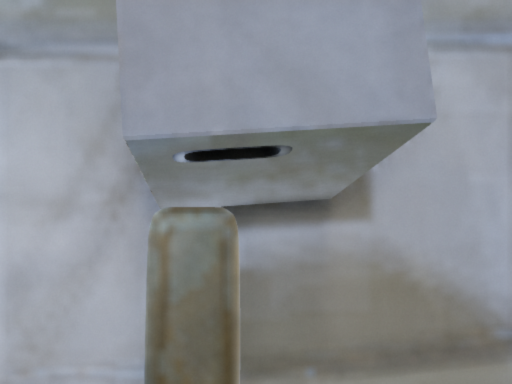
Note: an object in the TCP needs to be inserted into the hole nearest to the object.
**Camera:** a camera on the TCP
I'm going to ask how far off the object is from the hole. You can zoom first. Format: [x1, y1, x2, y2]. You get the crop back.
[0, 60, 310, 370]
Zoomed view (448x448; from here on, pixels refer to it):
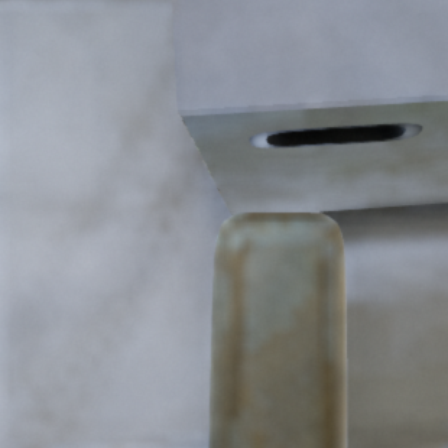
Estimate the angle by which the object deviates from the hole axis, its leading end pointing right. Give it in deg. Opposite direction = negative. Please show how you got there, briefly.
Leading end at [280, 213]
10 mm back along its center line: [279, 302]
If it were straight, that would be at [286, 302]
The difference has a component of 7.3 px left
At about 9.09 px/mm, that's 7.3 / 9.09 = 0.8 mm
Its tail end leans asin(0.8 / 10) = 5° that way, so its leading end points right
So: +5
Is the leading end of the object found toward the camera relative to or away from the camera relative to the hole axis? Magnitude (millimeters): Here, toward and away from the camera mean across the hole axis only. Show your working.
Leading end at [280, 213], hole at [336, 136]
Gap along the axis ≈ 10.1 mm
Pushed straight in, it lands at [274, 126]
Its miss has a component of 14.2 px toward the camera
Scale that way ≈ 1.99 px/mm
Offset = 14.2 / 1.99 = 7.1 mm
So: toward, 7.1 mm
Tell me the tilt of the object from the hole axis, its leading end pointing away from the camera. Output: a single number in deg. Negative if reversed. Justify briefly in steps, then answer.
If it were straight, the object would be seen about 82° from end-on
It's seen about 82° from end-on
Its tail end leans 82 - 82 = 0°
So: 0
